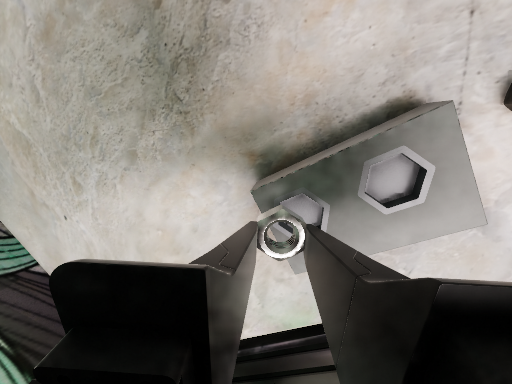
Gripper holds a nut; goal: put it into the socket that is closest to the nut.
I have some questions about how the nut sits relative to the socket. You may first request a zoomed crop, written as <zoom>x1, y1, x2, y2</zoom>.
<zoom>190, 140, 340, 290</zoom>
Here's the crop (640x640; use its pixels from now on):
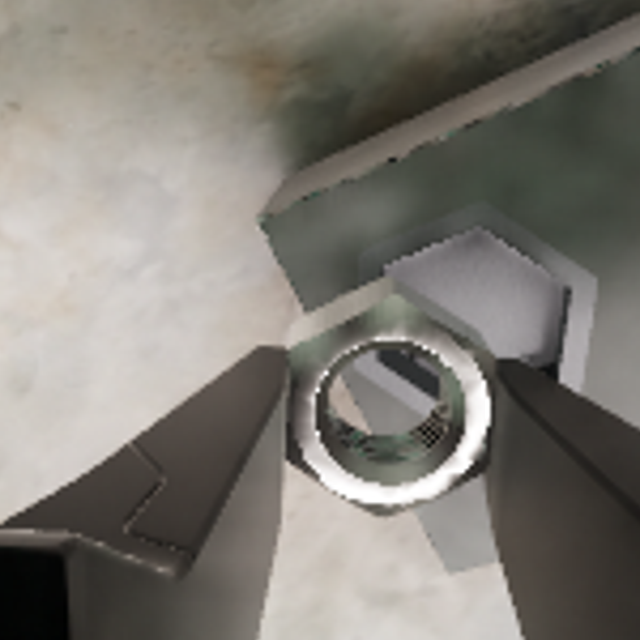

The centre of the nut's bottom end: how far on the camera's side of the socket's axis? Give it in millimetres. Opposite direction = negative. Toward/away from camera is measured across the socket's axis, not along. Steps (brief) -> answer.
Leading end at (382, 376), socket at (469, 325)
Gap along the axis ≈ 23.5 mm
Pushed straight in, it lands at (399, 299)
Its miss has a component of 15.3 px towards the camera
Scale that way ≈ 5.98 px/mm
Offset = 15.3 / 5.98 = 2.6 mm
Final answer: +2.6

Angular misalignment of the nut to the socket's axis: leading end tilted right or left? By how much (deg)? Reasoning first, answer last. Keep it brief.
Leading end at (382, 376)
10 mm back along its center line: (388, 405)
If it were straight, that would be at (372, 419)
The difference has a component of 14.1 px right
At about 8.67 px/mm, that's 14.1 / 8.67 = 1.6 mm
Its back end leans asin(1.6 / 10) = 9° that way, so its leading end points left
Final answer: left, 9°

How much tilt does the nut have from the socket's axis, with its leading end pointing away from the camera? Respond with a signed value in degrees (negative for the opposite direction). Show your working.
If it were straight, the nut would be seen about 30° from end-on
It's seen about 19° from end-on
Its back end leans 30 - 19 = 11° towards the camera, so its leading end points away from the camera
Final answer: +11

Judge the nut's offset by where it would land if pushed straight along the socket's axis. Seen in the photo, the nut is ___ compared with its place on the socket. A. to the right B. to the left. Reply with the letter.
B

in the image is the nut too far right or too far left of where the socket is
too far left

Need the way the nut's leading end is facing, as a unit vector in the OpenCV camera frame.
[0.04, -0.16, 0.99]
